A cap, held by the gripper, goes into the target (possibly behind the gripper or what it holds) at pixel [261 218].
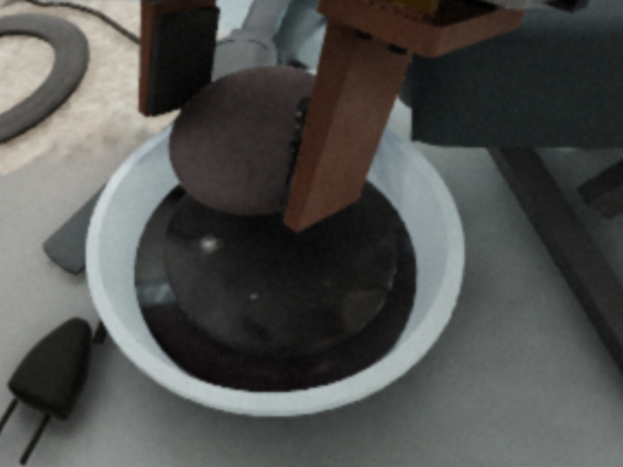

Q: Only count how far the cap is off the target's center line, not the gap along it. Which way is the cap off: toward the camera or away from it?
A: Away from the camera, 20.3 mm.
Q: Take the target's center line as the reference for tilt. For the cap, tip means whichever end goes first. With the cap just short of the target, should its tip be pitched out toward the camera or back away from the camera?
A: Out toward the camera
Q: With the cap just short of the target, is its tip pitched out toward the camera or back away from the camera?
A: Back away from the camera
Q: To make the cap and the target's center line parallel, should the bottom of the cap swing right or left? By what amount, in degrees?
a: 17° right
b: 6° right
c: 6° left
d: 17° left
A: c
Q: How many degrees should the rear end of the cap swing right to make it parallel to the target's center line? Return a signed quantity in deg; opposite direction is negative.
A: 6
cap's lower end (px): (258, 138)
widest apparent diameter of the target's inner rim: 349 px
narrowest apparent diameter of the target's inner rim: 285 px
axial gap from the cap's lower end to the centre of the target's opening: 14.3 mm
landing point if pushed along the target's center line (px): (262, 168)
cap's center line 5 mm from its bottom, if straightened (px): (256, 126)
